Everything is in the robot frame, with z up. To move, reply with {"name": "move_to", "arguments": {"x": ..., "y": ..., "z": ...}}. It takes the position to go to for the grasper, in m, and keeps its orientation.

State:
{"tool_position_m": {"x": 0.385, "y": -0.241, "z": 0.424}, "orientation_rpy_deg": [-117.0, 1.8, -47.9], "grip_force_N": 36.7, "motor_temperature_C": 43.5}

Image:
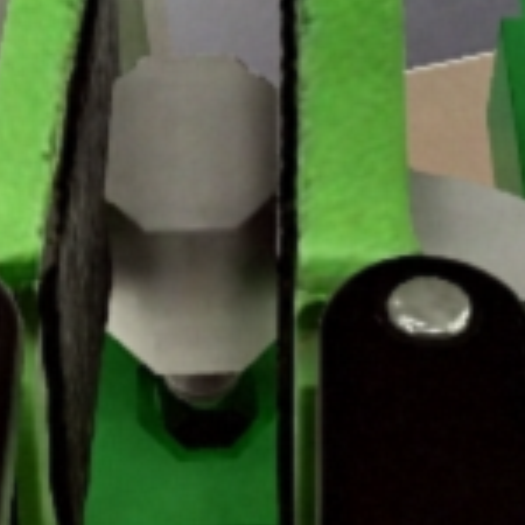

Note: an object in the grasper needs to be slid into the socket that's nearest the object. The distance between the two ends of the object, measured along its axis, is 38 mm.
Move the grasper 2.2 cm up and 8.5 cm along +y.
{"name": "move_to", "arguments": {"x": 0.385, "y": -0.156, "z": 0.446}}
